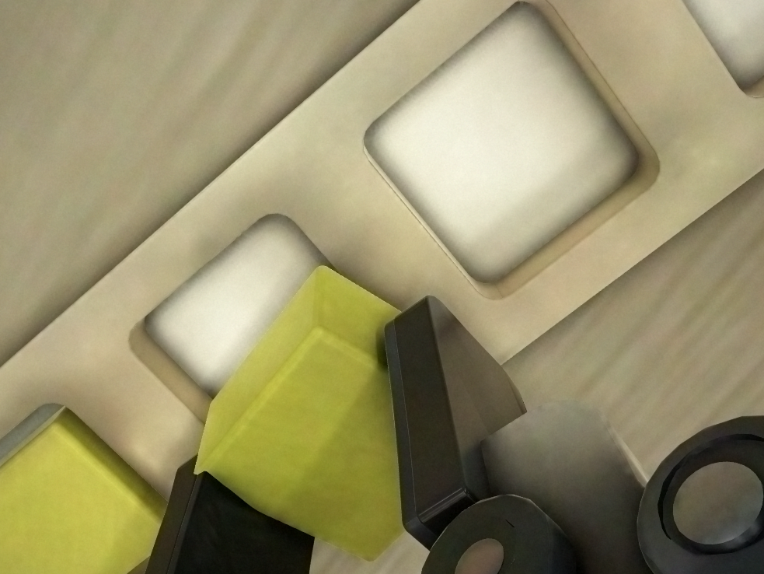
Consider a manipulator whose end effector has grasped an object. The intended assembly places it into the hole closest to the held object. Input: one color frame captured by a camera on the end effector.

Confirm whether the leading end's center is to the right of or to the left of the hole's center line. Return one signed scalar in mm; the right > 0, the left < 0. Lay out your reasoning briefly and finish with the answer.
Leading end at (347, 382), hole at (270, 351)
Gap along the axis ≈ 12.0 mm
Pushed straight in, it lands at (348, 352)
Its miss has a component of 77.3 px to the right
Scale that way ≈ 6.0 px/mm
Offset = 77.3 / 6.0 = 12.9 mm
=> 12.9

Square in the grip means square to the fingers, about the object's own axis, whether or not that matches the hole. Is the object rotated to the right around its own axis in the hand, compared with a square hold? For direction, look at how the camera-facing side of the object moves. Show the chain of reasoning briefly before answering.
Across its leading end, its midline runs from (261, 335) to (426, 425)
Square in the fingers, that would run from (278, 318) to (409, 438)
So it's rolled about 14° to the left
=> No

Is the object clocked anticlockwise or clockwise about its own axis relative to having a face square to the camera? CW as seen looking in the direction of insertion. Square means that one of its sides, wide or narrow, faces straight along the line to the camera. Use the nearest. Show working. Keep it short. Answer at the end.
Across its leading end, its midline runs from (261, 335) to (426, 425)
Square to the camera, that would run from (246, 382) to (447, 381)
So it's rolled about 35° clockwise
=> Clockwise

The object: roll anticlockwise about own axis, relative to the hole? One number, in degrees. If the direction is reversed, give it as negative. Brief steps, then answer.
Across its leading end, its midline runs from (261, 335) to (426, 425)
Matched to the hole, that would run from (278, 318) to (409, 439)
So it's rolled about 15° anticlockwise
=> 15

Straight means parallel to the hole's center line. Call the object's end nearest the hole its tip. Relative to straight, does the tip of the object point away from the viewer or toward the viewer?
toward

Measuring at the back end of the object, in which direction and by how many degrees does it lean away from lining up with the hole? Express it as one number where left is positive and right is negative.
-3°

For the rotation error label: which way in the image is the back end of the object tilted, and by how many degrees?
Right, 3°
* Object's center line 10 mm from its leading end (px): (347, 426)
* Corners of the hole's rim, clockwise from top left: (116, 339), (277, 202), (420, 364), (263, 484)
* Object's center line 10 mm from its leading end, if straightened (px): (346, 412)
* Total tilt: 14°
